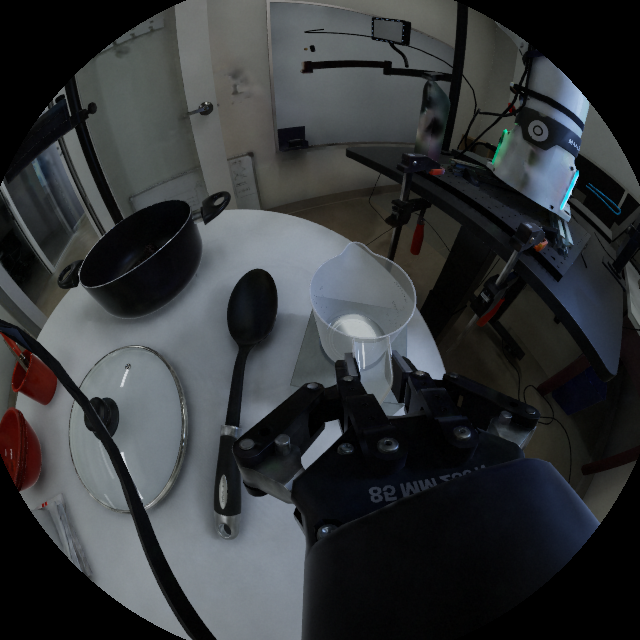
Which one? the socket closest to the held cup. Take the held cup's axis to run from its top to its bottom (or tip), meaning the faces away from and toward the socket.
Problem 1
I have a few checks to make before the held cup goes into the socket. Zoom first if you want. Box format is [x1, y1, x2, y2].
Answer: [280, 260, 430, 410]
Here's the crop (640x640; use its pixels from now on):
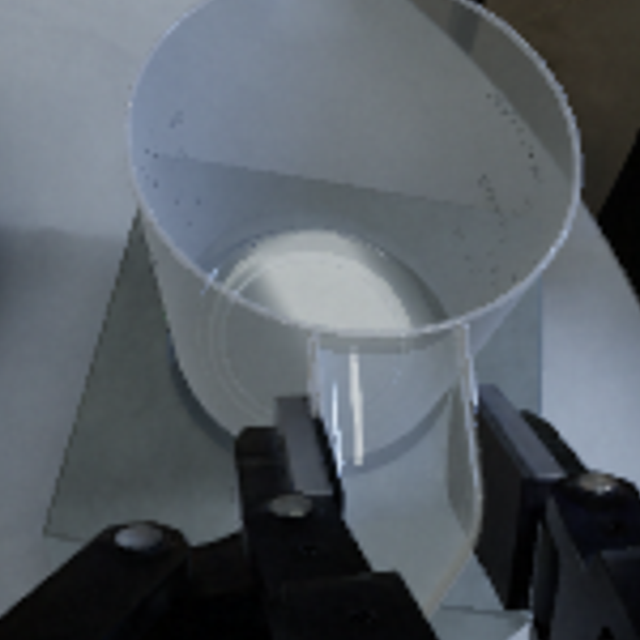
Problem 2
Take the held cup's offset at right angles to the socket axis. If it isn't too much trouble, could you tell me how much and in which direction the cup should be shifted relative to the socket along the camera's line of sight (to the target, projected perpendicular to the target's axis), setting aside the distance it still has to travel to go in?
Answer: 3.7 mm away from the camera
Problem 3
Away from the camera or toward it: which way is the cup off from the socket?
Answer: toward
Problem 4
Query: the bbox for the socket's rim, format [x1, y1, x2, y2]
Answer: [167, 228, 455, 478]
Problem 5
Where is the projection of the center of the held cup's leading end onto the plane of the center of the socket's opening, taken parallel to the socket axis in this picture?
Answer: (309, 356)
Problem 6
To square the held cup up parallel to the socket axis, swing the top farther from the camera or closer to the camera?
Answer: farther
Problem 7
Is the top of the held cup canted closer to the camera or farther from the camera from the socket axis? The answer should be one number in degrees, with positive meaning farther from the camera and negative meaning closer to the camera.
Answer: -5
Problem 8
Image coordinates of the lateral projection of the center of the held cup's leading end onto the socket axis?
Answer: (317, 326)
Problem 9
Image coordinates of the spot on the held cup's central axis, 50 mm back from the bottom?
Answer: (335, 231)
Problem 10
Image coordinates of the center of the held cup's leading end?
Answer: (313, 339)
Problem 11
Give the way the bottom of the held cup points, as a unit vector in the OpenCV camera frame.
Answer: [0.03, 0.51, 0.86]
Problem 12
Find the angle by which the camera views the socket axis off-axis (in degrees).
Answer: 31 degrees
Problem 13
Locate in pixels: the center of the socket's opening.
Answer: (313, 344)
